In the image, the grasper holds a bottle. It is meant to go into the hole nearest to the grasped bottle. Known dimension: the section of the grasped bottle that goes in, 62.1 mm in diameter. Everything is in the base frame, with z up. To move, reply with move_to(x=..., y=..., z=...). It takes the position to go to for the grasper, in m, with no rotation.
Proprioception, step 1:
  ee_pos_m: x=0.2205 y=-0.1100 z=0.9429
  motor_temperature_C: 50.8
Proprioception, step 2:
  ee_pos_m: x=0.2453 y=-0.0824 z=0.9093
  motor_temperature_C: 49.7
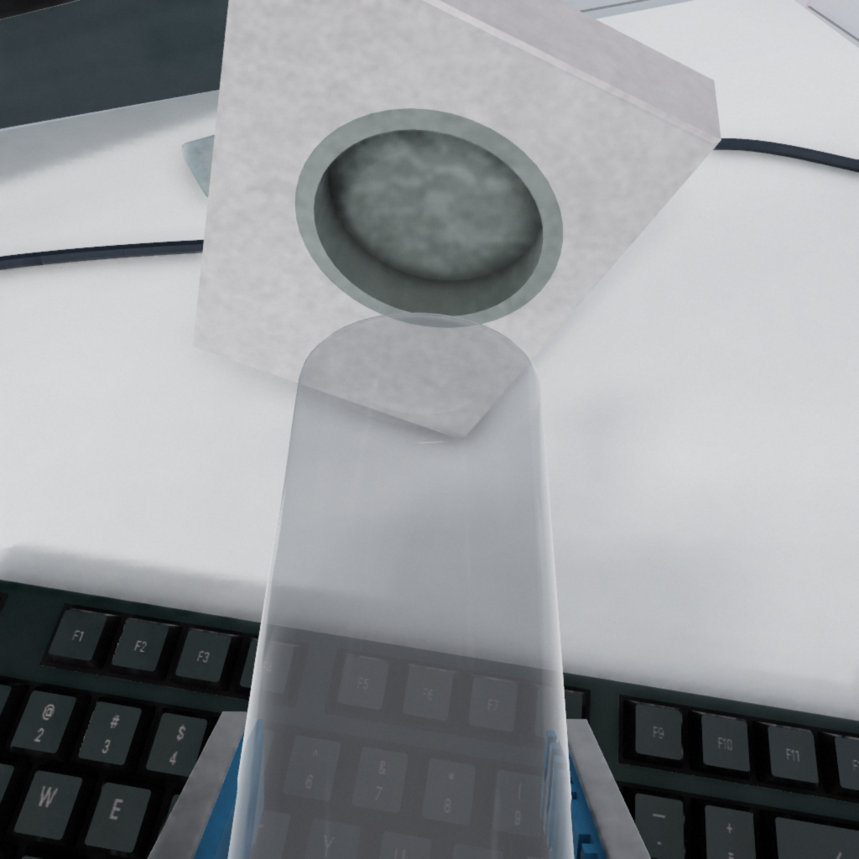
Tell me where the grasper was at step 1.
x=0.2205 y=-0.1100 z=0.9429
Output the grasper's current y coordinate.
-0.0824 m
